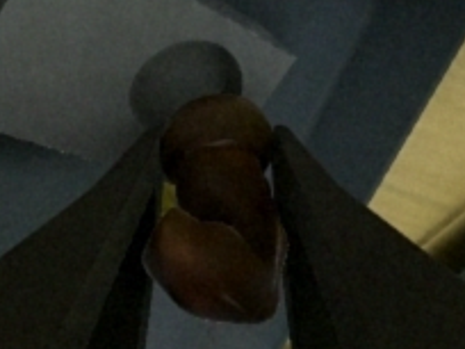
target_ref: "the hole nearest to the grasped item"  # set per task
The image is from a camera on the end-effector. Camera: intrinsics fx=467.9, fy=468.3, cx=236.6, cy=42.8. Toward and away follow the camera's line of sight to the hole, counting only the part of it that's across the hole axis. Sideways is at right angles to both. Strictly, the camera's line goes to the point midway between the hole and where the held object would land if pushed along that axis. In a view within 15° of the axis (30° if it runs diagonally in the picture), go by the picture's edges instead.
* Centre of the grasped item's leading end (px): [215, 136]
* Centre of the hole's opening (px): [188, 93]
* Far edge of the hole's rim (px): [210, 132]
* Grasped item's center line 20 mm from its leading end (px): [226, 197]
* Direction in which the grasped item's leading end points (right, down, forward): [-0.16, -0.50, 0.85]
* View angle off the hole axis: 35°
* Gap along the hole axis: 10.5 mm
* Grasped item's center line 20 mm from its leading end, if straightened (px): [245, 188]
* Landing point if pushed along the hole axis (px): [202, 114]
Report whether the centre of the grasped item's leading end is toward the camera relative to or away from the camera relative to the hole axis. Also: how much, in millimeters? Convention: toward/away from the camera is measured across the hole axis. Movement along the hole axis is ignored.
Away, 8.4 mm
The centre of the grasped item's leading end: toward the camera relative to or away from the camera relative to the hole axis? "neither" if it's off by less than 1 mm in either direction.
Away
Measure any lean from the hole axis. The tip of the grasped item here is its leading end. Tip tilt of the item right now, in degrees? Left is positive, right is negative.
-13°
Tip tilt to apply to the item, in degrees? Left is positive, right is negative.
+13°
